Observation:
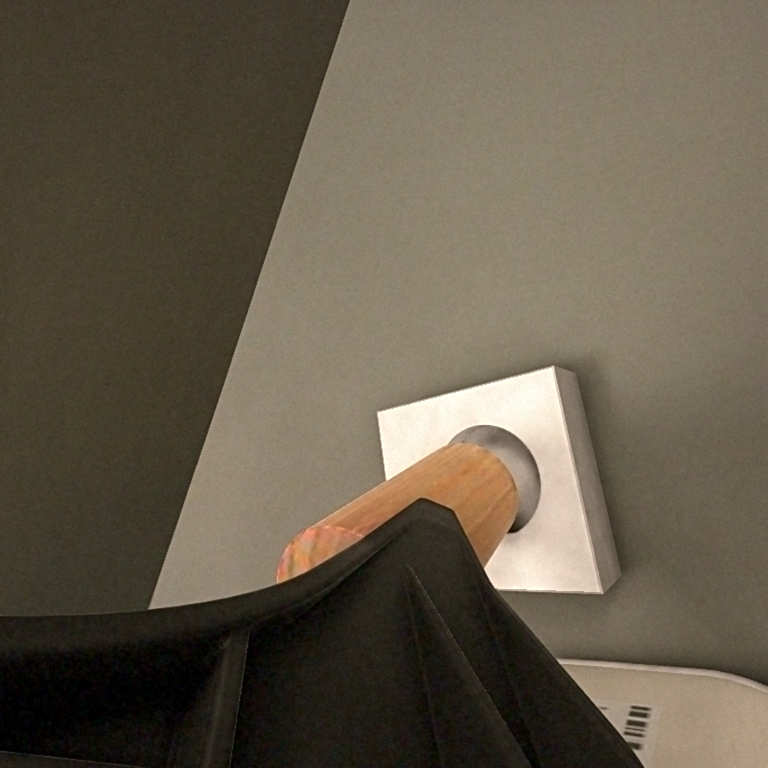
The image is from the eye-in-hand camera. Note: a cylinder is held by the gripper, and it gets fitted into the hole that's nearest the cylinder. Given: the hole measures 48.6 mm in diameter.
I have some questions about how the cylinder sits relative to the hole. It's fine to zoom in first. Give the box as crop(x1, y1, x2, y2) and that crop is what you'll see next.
crop(340, 370, 600, 630)
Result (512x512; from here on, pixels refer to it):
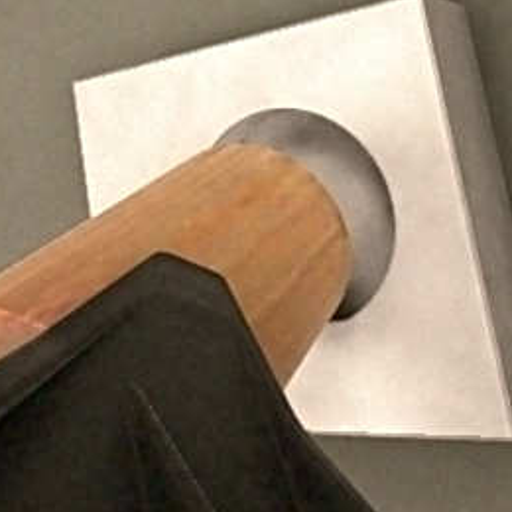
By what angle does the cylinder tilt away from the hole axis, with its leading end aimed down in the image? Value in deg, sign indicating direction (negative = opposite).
-14
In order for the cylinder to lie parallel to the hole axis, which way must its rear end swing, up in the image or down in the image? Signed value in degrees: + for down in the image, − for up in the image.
-14
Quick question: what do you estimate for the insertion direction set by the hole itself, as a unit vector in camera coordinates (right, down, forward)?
[0.63, 0.08, 0.78]
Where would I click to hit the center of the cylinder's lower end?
[248, 242]
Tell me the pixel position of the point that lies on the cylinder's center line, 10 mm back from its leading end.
[232, 258]
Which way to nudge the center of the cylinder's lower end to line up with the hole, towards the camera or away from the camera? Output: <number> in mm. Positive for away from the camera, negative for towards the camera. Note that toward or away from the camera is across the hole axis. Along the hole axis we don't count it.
-5
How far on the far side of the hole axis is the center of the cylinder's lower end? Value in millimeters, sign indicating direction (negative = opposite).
5
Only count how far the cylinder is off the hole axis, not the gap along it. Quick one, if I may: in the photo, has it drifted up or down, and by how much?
Down, 4 mm
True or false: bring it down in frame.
False
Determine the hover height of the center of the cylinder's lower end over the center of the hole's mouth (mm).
9
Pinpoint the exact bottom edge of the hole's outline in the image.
[313, 332]
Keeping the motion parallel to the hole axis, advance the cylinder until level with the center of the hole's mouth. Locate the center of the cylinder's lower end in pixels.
[268, 238]
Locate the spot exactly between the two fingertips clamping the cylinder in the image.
[94, 364]
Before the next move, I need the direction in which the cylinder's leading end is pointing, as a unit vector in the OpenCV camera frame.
[0.48, -0.11, 0.87]
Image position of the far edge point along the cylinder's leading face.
[161, 261]
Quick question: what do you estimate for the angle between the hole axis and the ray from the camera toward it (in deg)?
27
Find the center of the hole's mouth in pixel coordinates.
[286, 217]
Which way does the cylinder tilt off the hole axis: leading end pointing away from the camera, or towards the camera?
away
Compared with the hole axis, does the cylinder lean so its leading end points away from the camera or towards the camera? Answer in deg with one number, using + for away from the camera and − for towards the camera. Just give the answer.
6
